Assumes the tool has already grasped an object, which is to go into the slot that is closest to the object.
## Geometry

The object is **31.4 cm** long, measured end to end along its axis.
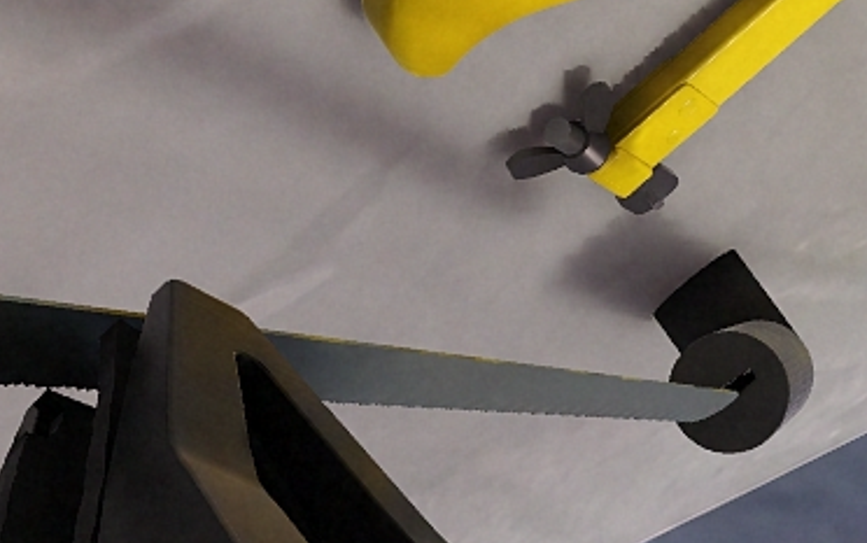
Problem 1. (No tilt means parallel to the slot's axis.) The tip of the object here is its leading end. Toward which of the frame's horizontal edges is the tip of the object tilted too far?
Toward the bottom edge
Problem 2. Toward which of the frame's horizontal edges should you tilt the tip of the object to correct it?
Toward the top edge
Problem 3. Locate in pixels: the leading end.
[721, 407]
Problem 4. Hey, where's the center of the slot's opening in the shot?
[728, 393]
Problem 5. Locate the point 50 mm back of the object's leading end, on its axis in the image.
[642, 400]
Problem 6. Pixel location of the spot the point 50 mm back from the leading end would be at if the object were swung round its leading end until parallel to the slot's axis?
[680, 433]
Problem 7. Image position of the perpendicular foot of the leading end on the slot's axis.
[708, 404]
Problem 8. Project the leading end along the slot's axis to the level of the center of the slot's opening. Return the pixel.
[740, 395]
